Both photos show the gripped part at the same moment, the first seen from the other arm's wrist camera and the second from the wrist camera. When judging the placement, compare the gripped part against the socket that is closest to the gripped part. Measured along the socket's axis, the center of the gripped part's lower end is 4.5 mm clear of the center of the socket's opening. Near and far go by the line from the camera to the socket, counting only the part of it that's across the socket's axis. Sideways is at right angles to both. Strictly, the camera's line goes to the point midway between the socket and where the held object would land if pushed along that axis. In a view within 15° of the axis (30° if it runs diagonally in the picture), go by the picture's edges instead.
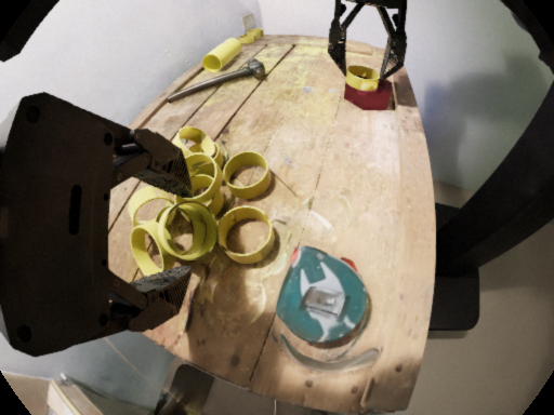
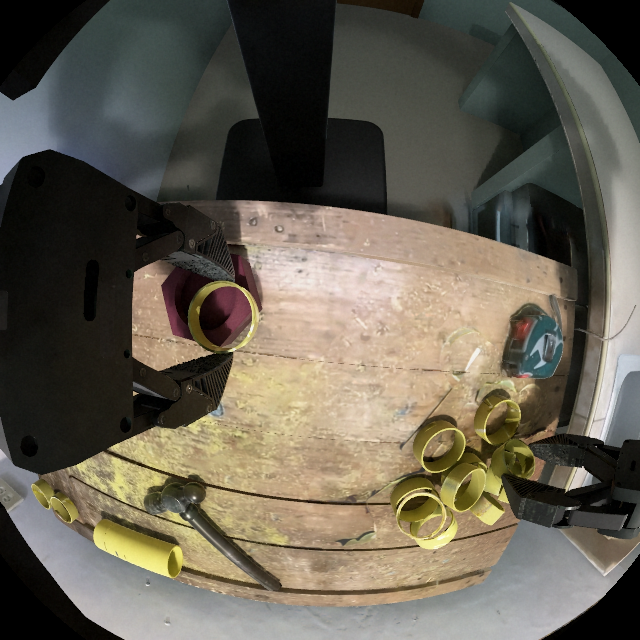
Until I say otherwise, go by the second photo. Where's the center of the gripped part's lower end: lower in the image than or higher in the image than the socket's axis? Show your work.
Leading end at [227, 317], socket at [203, 295]
Gap along the axis ≈ 4.5 mm
Pushed straight in, it lands at [228, 317]
Its miss has a component of 19.0 px down in the image
Scale that way ≈ 1.25 px/mm
Offset = 19.0 / 1.25 = 15.2 mm
Answer: Lower
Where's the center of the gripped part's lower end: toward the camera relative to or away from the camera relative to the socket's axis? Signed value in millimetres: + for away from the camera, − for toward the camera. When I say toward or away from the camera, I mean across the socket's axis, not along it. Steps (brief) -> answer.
The second photo: leading end at [227, 317], socket at [203, 295]
The first photo: leading end at [361, 82], socket at [370, 81]
Let g be the gap along the axis, d the offset away from the second photo's camera, and s the offset downward in the second photo
s ≈ 15.1 mm
In the second photo it looks -20.8 mm out along the axis: 0.4 g + 0.91 d - 0.08 s = -20.8
In the first photo it looks -6.0 mm out along the axis: 0.91 g + 0.41 d - 0.03 s = -6.0
Solving: g = 4.5 mm, d = -23.5 mm
Answer: -23.5
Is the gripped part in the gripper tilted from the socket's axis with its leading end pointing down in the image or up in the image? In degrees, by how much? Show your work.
Leading end at [227, 317]
20 mm back along its center line: [220, 316]
If it were straight, that would be at [218, 317]
The difference has a component of 0.6 px up in the image
At about 1.42 px/mm, that's 0.6 / 1.42 = 0.4 mm
Its back end leans asin(0.4 / 20) = 1° that way, so its leading end points down in the image
Answer: Down, 1 degree
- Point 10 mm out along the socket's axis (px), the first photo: [371, 76]
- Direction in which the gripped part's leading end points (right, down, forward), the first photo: [0.08, 0.46, 0.88]
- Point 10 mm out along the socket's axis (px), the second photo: [199, 295]
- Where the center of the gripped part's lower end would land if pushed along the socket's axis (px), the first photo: [361, 85]
